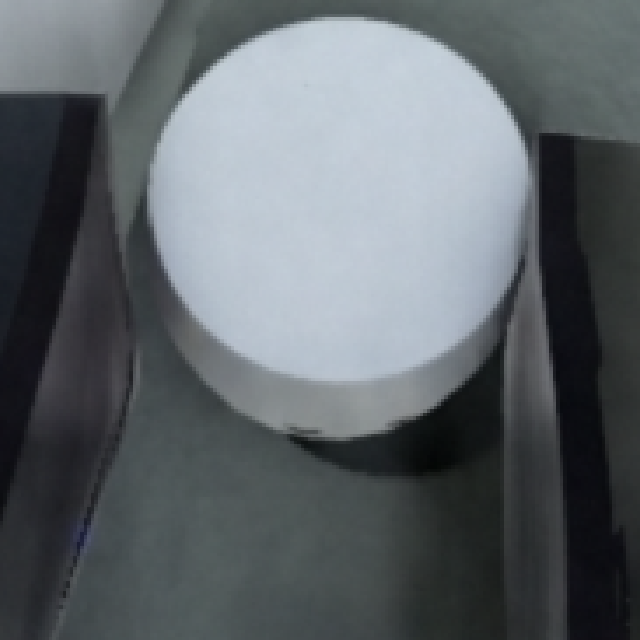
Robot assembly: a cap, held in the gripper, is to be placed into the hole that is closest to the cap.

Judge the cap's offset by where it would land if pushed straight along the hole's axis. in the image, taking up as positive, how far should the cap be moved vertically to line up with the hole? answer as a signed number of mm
+1 mm
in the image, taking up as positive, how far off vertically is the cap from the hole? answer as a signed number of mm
-1 mm
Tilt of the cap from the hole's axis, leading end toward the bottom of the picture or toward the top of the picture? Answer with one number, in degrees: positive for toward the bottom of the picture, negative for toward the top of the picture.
6
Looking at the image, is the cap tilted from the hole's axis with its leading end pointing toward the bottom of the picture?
Yes
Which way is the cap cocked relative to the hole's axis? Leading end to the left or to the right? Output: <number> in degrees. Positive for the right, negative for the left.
1
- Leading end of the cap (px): x=336, y=266
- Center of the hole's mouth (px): x=397, y=297
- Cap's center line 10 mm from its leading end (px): x=342, y=211
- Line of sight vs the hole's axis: 11°
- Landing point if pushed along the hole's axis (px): x=328, y=314
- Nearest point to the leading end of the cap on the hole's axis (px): x=413, y=248
